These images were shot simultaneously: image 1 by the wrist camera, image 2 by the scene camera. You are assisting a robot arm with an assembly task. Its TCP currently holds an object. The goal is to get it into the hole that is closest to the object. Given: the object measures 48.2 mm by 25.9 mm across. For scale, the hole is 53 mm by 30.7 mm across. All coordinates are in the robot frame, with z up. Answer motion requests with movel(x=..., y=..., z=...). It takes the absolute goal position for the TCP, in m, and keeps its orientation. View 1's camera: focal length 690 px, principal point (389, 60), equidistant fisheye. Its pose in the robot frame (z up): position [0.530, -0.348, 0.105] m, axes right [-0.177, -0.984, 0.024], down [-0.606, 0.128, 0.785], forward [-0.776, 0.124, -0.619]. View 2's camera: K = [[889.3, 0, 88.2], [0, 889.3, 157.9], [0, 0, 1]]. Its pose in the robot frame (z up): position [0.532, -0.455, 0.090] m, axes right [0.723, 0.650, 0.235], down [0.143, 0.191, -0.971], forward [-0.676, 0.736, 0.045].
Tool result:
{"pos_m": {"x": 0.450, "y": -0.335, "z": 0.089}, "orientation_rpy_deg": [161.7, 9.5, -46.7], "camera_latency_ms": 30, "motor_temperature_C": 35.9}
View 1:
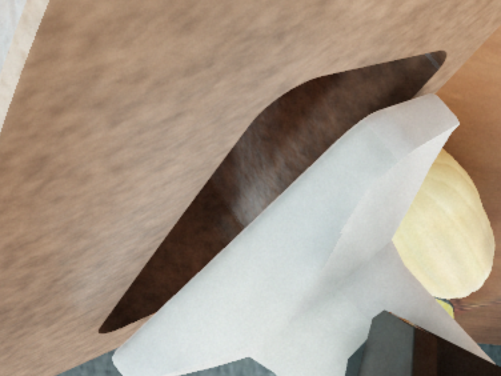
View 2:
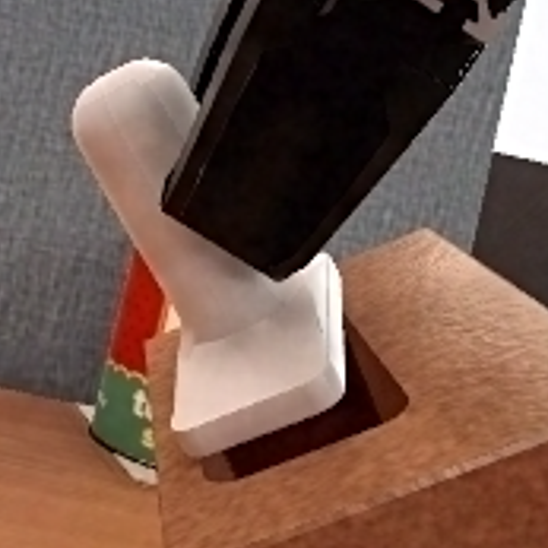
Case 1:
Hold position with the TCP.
movel(x=0.450, y=-0.335, z=0.089)
